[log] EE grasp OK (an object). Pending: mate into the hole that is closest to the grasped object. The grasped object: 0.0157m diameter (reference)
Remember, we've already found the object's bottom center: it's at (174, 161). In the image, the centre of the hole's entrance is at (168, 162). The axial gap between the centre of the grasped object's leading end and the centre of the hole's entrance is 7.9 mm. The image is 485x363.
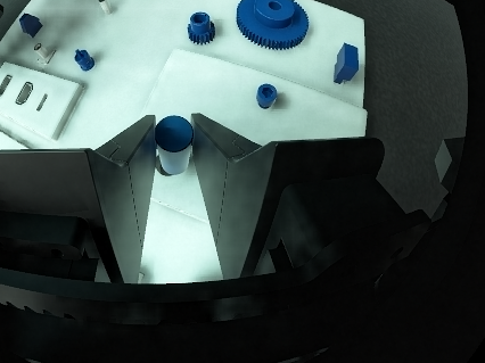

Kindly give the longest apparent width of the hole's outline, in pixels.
27 px
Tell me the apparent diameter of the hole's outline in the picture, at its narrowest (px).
26 px
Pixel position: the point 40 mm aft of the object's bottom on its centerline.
(174, 140)
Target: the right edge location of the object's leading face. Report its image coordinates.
(188, 161)
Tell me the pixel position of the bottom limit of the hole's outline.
(168, 176)
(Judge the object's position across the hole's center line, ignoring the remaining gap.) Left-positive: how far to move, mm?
5.2 mm
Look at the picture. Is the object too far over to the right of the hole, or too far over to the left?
right
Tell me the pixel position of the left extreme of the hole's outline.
(155, 162)
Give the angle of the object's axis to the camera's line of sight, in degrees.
13 degrees
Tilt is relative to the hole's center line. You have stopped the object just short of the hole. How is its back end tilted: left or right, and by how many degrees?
Right, 9°
